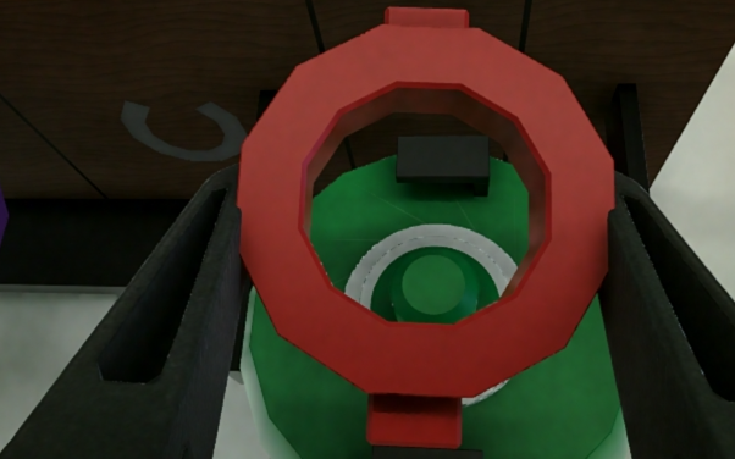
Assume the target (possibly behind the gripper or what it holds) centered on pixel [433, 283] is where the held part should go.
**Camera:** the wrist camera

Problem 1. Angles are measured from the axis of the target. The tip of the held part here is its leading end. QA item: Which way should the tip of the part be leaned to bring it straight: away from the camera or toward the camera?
The tip should be leaned 14° toward the camera.
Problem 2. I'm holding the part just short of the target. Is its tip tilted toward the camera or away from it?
Away from the camera.
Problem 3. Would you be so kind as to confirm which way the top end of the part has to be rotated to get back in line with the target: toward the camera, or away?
Away
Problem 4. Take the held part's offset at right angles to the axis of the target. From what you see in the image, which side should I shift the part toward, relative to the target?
The right
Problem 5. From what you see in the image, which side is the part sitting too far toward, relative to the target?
The left
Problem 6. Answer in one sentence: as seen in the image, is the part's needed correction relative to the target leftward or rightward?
Its needed correction is rightward.
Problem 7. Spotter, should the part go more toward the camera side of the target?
Yes
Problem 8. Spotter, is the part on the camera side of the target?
No
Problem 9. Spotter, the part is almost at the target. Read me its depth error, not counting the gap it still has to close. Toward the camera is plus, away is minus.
-2.4 mm
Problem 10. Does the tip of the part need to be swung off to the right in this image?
Yes.
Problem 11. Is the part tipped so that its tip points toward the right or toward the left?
Its tip points toward the left.
